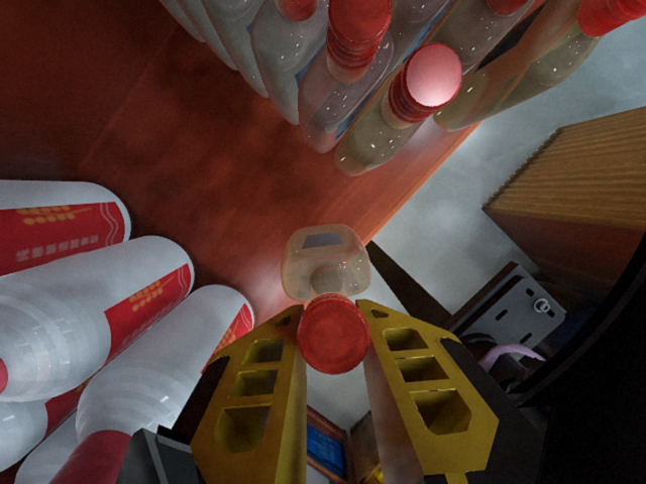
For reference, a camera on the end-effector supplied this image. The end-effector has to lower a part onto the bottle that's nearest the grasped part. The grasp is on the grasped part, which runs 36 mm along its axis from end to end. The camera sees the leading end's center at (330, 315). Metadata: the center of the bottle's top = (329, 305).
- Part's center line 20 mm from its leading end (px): (332, 325)
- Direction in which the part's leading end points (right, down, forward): [0.01, 0.11, 0.99]
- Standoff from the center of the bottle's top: 6.3 mm
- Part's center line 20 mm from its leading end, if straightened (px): (333, 342)
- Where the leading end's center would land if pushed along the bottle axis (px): (330, 309)
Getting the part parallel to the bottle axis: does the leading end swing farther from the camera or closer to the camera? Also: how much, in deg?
18 deg closer
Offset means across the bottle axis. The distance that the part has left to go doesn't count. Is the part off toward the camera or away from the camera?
away from the camera
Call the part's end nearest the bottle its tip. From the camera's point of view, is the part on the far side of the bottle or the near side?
The far side
